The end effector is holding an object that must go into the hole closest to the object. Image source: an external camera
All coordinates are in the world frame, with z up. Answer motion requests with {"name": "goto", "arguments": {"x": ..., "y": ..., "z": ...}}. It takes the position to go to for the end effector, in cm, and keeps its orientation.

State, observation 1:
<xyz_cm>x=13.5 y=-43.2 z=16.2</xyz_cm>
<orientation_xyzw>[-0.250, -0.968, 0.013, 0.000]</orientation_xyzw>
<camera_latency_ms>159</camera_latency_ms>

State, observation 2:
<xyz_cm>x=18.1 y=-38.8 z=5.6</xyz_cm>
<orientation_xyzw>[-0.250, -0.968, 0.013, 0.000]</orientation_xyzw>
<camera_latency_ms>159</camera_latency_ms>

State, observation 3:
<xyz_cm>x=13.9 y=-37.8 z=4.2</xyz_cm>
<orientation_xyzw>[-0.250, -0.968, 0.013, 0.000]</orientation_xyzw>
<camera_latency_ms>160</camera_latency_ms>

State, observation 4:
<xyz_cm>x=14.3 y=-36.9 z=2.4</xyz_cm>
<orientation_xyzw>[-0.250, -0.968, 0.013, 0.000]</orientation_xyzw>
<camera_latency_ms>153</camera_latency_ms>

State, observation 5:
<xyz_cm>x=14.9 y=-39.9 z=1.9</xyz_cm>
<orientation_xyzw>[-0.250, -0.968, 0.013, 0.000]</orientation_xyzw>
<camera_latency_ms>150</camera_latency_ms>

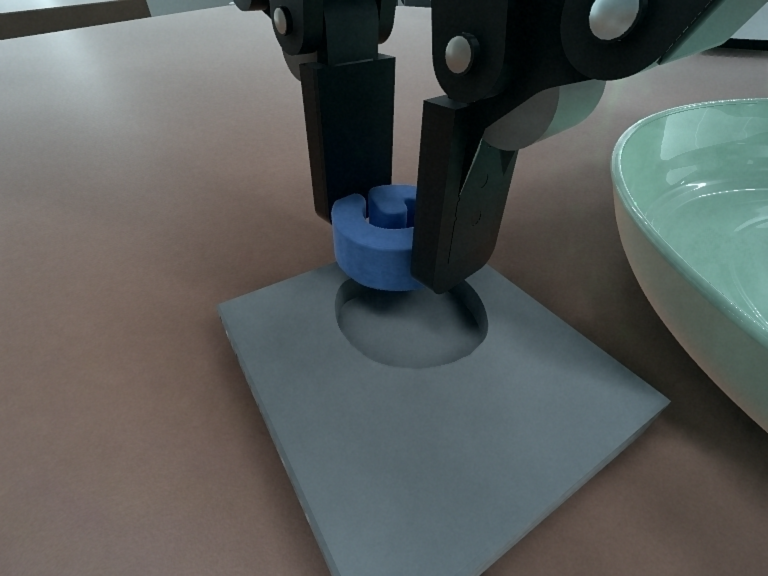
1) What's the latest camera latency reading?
150 ms
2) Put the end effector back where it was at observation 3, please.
{"name": "goto", "arguments": {"x": 13.9, "y": -37.8, "z": 4.2}}
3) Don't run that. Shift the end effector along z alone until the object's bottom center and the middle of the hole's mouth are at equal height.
{"name": "goto", "arguments": {"x": 14.9, "y": -39.9, "z": 1.7}}
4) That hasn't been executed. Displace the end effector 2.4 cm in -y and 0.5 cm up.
{"name": "goto", "arguments": {"x": 14.9, "y": -42.3, "z": 2.4}}
